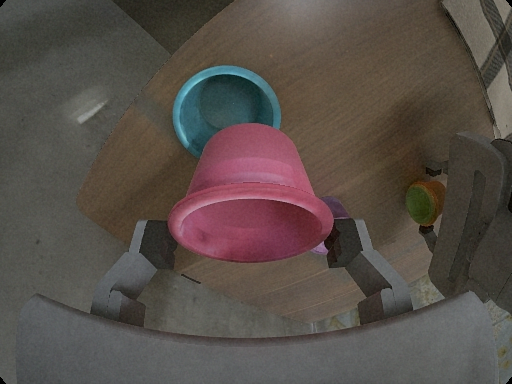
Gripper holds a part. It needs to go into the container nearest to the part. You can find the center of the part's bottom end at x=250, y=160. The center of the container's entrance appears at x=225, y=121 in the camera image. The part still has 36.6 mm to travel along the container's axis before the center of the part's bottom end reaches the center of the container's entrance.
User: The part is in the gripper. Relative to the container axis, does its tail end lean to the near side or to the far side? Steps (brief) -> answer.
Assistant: If it were straight, the part would be seen about 32° from end-on
It's seen about 45° from end-on
Its tail end leans 45 - 32 = 13° to the far side, so its leading end points to the near side
Answer: far side

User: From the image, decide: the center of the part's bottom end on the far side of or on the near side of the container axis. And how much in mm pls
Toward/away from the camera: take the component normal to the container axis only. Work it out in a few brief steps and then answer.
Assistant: Leading end at x=250, y=160, container at x=225, y=121
Gap along the axis ≈ 36.6 mm
Pushed straight in, it lands at x=249, y=132
Its miss has a component of 9.6 px to the far side
Scale that way ≈ 1.33 px/mm
Offset = 9.6 / 1.33 = 7.2 mm
Answer: far side, 7.2 mm

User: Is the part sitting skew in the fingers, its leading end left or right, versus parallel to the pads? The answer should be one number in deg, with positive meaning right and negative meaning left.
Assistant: 0

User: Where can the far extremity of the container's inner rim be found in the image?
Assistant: x=223, y=161

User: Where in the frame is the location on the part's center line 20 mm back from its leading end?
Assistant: x=250, y=189

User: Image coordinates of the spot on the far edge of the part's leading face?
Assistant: x=245, y=189

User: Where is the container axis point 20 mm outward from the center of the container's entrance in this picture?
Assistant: x=222, y=133

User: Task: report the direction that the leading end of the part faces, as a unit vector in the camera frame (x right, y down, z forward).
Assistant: [-0.02, -0.81, 0.59]

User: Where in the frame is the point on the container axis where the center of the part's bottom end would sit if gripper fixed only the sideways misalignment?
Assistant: x=219, y=146
